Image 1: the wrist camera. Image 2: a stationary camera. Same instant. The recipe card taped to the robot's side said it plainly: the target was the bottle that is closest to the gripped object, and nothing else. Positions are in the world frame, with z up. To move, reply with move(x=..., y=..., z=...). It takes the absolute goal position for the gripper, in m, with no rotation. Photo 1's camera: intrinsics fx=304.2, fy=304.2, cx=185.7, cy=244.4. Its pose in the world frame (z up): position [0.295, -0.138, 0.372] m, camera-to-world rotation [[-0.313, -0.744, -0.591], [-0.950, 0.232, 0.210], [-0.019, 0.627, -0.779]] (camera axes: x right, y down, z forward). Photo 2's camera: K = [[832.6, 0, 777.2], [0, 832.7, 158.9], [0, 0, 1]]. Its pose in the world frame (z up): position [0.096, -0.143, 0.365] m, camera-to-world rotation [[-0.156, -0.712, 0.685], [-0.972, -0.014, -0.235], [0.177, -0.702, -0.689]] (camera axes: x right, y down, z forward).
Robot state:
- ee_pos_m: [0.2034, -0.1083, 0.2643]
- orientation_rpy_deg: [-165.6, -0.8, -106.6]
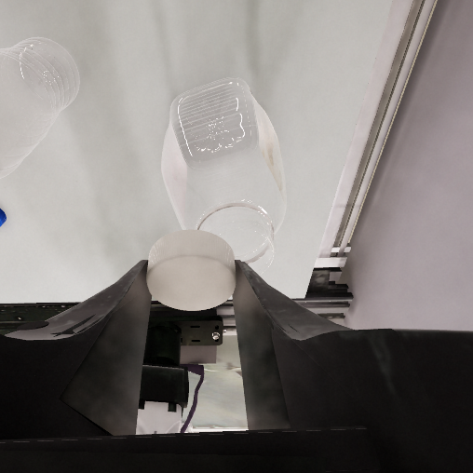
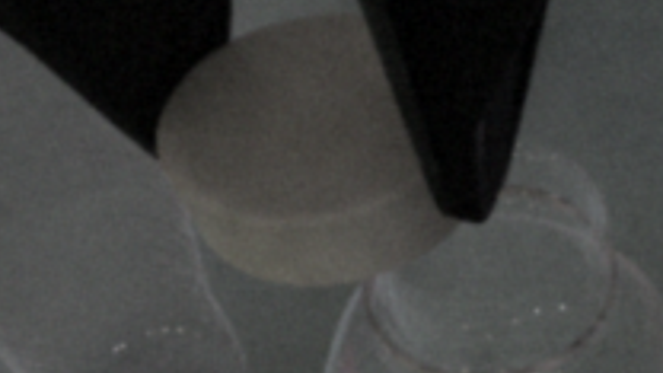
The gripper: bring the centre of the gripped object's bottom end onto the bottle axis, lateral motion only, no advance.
move(x=0.1966, y=-0.1306, z=0.2643)
